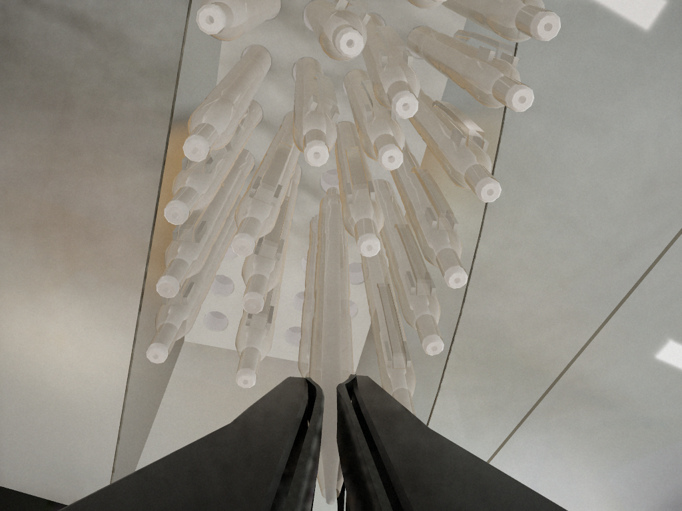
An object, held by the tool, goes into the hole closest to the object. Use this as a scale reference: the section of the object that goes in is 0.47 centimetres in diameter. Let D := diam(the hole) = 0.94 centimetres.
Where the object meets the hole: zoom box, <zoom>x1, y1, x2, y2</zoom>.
<zoom>290, 150, 390, 250</zoom>
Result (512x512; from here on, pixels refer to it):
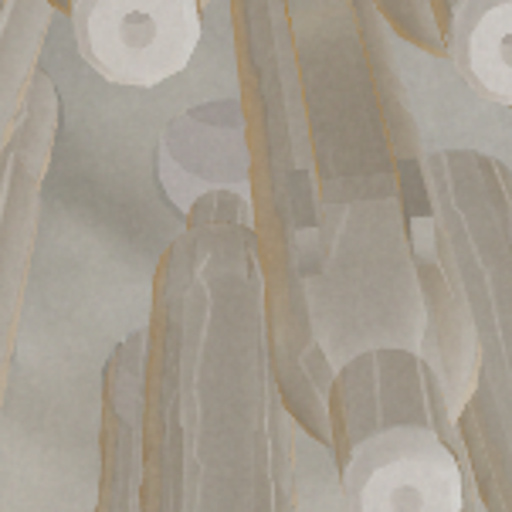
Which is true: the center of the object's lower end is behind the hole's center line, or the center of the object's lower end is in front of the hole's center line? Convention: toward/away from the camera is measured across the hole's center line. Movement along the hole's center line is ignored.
Behind
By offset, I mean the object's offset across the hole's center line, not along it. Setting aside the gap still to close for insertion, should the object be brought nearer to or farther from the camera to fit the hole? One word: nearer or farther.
nearer
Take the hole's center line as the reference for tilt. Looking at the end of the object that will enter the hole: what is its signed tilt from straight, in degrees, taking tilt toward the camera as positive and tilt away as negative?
-2°
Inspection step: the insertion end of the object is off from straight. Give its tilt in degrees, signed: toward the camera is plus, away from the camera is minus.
-2°
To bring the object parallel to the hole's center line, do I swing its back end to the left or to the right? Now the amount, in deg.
0 degrees
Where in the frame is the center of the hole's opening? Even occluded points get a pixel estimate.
(224, 166)
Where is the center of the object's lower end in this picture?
(220, 211)
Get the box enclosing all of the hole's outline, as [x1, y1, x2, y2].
[158, 103, 290, 228]
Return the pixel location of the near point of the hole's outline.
(225, 102)
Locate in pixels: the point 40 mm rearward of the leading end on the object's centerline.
(219, 441)
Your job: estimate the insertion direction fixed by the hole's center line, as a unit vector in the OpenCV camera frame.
[0.00, -0.47, 0.88]
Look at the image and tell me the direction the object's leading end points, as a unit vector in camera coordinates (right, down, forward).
[-0.01, -0.45, 0.90]
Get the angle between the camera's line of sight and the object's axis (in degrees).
20 degrees
